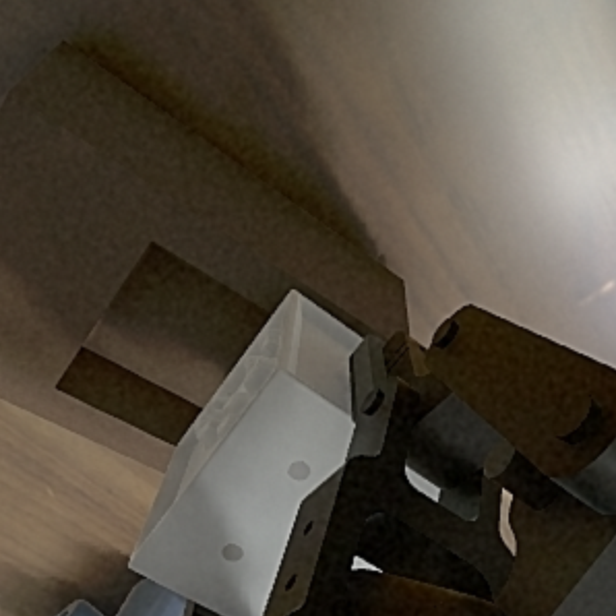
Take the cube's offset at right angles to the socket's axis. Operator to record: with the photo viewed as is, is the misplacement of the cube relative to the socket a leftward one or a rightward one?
Rightward
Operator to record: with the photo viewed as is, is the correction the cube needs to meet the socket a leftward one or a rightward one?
Leftward
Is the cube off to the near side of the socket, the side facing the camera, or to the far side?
far
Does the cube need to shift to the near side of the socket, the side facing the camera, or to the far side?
near
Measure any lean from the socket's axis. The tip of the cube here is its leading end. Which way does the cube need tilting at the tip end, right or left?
Left
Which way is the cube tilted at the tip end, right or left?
Right
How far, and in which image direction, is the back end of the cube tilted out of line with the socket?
2° to the left
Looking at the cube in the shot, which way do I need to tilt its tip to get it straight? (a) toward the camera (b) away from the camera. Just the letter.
a
